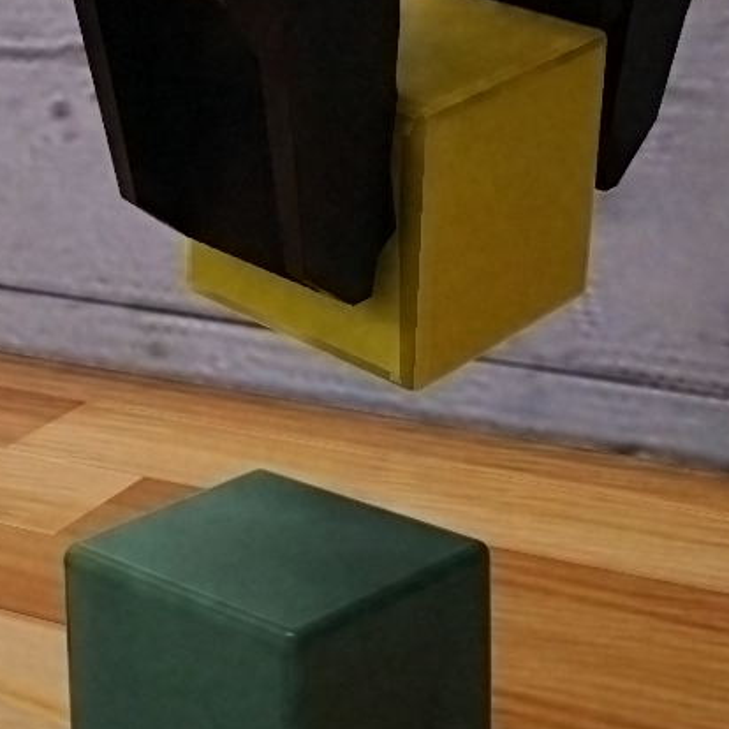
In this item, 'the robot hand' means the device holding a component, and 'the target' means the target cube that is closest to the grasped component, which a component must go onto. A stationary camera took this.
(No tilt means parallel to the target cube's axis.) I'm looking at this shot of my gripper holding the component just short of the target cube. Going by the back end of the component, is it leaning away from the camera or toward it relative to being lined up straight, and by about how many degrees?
Toward the camera, 11.7°
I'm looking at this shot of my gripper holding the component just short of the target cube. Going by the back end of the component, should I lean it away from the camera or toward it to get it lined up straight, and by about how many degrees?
Away from the camera, 11.7°
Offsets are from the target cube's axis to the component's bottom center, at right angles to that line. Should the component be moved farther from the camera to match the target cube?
No
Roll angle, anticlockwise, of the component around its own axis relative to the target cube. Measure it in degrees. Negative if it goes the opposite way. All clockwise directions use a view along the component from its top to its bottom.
+0.7
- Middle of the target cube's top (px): (274, 540)
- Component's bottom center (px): (383, 294)
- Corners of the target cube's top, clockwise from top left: (56, 542), (259, 461), (497, 538), (291, 639)
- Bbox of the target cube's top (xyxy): [56, 461, 497, 639]
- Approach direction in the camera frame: [0.05, 0.98, 0.19]
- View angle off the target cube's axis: 66.8°
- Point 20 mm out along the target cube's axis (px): (268, 341)
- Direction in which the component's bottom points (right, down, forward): [0.04, 0.92, 0.39]
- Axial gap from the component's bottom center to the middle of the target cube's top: 19 mm
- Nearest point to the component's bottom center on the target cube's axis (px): (268, 349)
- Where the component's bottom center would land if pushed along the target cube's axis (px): (387, 472)
